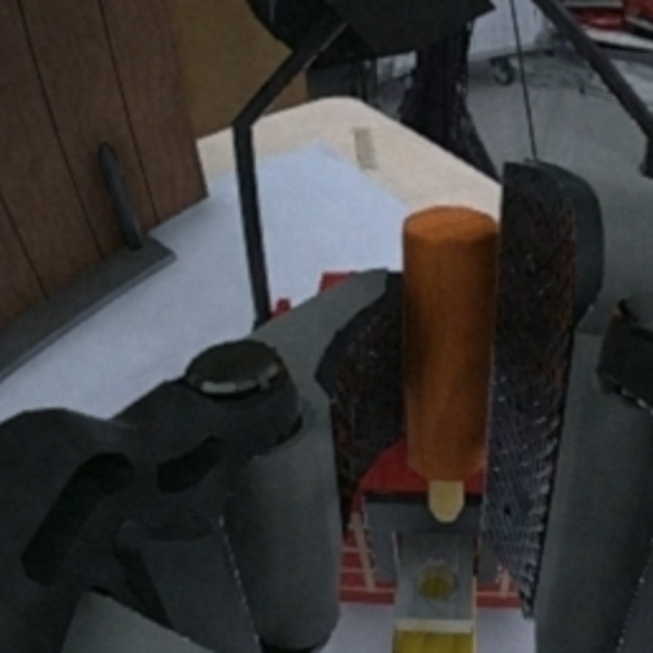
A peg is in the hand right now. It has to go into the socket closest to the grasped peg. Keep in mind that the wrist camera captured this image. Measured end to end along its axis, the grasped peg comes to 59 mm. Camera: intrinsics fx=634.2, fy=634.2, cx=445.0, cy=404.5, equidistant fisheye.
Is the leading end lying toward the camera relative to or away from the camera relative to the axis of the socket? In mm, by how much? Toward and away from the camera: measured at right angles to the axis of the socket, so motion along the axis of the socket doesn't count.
away, 5.8 mm
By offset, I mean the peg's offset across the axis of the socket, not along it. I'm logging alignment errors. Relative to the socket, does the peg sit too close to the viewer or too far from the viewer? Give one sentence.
It sits too far from the viewer.
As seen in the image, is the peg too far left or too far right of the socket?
Too far right
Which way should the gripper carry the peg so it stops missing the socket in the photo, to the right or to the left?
It should carry it to the left.
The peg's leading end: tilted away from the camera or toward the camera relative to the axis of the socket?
toward
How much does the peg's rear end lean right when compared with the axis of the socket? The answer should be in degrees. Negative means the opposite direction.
0
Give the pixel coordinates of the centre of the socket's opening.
(435, 580)
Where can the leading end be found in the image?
(445, 516)
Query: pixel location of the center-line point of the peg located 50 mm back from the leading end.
(449, 278)
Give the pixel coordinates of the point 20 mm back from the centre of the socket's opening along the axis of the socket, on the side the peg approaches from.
(434, 536)
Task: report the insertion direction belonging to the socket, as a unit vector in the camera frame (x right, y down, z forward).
[-0.01, 0.64, 0.76]
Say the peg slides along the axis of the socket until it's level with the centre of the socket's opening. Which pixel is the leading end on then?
(444, 556)
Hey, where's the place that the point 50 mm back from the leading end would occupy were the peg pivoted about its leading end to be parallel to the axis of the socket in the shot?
(450, 319)
